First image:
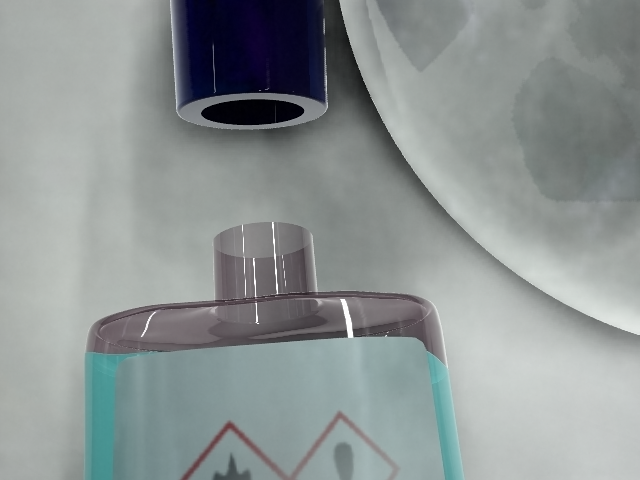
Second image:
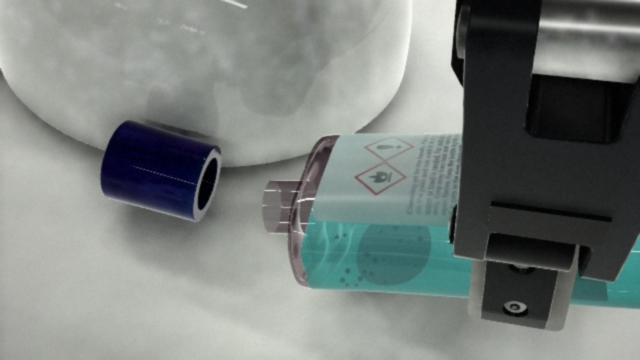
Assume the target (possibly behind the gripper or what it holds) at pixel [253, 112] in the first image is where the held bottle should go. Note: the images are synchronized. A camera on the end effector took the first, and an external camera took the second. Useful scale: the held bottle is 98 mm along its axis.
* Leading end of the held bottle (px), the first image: [262, 241]
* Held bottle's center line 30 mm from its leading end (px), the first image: [276, 450]
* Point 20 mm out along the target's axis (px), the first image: [261, 246]
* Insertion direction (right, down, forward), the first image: [-0.07, -1.00, 0.06]
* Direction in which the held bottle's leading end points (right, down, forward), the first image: [-0.09, -0.93, 0.35]
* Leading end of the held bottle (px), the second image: [272, 206]
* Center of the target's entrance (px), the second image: [207, 183]
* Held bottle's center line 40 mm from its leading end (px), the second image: [414, 211]
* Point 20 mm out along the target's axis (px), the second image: [275, 201]
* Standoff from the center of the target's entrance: 19.1 mm
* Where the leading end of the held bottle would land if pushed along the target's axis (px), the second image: [207, 189]
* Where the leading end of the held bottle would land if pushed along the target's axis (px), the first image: [255, 116]
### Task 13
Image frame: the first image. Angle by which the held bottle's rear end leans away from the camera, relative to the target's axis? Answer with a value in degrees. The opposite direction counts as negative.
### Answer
-17.3
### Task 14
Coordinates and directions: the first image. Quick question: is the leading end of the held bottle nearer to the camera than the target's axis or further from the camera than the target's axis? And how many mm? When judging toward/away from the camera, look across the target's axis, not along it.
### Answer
Further, 2.6 mm
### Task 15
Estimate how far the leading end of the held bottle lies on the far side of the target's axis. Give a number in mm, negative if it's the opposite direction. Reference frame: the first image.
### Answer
+2.6
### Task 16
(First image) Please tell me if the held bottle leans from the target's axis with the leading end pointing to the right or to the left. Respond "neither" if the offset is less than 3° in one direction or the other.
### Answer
neither
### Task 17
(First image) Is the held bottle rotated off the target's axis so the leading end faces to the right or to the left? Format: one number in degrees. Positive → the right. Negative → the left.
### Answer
0.0
